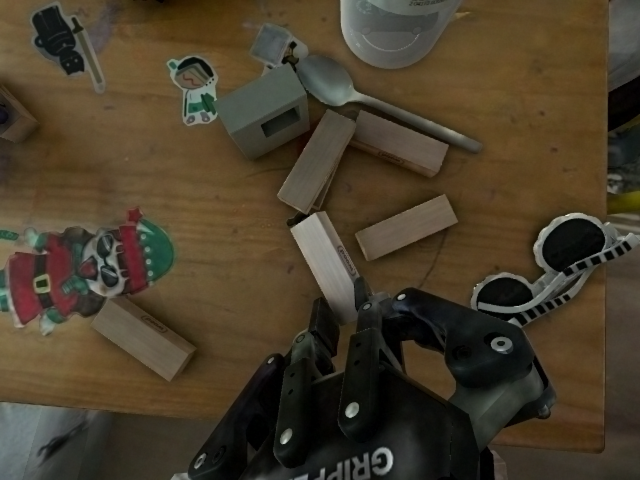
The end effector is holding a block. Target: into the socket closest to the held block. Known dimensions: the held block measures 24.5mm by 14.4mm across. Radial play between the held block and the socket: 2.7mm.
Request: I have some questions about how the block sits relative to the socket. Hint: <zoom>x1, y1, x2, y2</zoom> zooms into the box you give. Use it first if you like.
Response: <zoom>90, 70, 370, 350</zoom>
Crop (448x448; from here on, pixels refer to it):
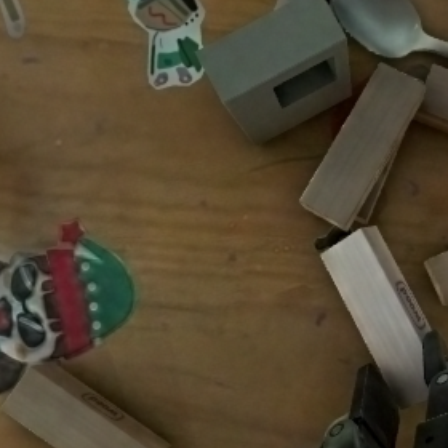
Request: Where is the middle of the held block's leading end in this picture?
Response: (347, 239)
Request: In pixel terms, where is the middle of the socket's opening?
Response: (306, 83)
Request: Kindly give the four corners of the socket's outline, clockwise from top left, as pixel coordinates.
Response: (272, 88), (333, 55), (337, 79), (282, 108)
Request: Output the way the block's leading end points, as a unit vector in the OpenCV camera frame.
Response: [-0.47, -0.88, 0.08]
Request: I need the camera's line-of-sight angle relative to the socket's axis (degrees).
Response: 62°
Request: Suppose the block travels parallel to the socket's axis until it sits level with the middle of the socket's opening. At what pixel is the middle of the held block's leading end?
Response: (271, 101)
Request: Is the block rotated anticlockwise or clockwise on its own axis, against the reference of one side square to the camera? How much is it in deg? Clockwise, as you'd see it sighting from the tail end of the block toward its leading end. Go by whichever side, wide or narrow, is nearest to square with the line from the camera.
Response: anticlockwise, 30°
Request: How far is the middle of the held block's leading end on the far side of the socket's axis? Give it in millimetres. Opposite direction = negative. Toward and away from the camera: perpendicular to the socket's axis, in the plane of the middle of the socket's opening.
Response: -2
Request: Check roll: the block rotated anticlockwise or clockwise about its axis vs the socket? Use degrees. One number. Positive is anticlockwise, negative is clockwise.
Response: 31
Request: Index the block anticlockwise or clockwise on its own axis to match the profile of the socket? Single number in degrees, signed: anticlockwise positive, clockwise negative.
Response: -31
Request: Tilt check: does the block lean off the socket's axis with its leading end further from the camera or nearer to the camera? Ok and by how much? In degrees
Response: further, 1°
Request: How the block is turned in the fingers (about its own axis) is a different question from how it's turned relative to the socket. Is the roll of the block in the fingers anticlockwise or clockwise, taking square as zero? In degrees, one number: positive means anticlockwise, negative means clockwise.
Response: 15
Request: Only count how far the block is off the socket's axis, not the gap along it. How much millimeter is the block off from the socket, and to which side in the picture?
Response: 18 mm to the left
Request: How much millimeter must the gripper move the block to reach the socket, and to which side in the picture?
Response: 18 mm to the right
